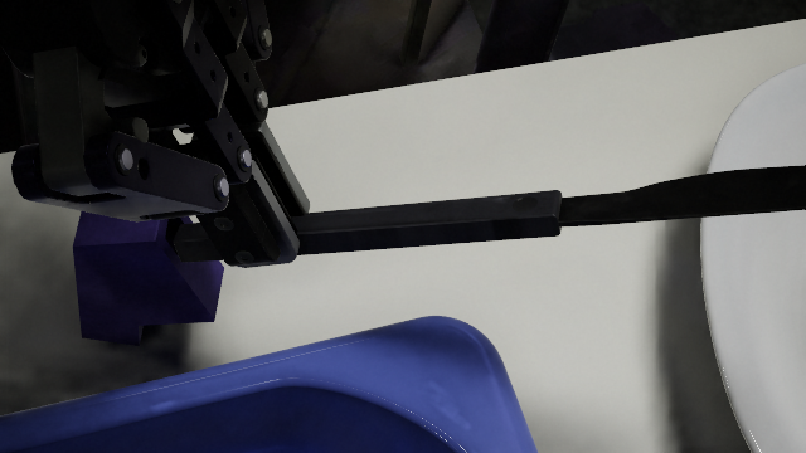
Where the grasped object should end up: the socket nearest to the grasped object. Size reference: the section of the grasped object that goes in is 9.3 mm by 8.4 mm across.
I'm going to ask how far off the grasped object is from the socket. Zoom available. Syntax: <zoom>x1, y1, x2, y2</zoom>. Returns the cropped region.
<zoom>120, 200, 250, 330</zoom>
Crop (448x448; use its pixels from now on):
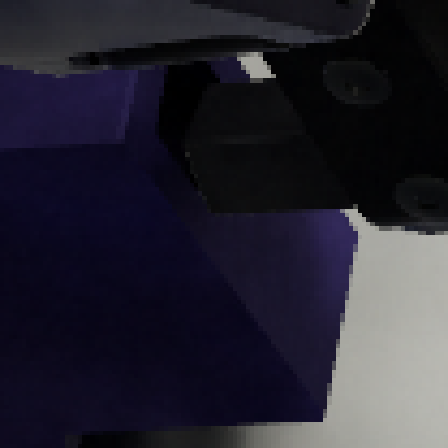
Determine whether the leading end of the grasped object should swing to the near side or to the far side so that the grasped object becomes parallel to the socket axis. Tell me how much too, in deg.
0°
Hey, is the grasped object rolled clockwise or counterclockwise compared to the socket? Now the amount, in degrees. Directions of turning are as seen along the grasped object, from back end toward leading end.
Clockwise, 20°
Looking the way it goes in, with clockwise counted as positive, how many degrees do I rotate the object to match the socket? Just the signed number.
-20
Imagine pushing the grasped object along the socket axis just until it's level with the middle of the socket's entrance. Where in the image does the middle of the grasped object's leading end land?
(174, 151)
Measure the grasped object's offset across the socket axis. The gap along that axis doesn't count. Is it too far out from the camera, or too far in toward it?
Too far in toward the camera, 3.5 mm.
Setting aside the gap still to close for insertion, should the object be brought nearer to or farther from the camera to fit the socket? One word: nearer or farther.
farther
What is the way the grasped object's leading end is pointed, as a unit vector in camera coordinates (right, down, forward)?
[-0.96, 0.08, 0.28]
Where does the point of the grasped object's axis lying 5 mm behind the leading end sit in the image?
(261, 144)
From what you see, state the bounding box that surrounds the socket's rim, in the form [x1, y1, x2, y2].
[153, 18, 222, 195]
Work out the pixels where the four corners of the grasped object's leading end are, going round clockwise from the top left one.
(206, 78), (236, 156), (208, 219), (177, 141)
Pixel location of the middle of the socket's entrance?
(188, 107)
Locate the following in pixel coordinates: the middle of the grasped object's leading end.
(207, 149)
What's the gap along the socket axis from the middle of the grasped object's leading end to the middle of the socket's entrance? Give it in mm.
3.0 mm
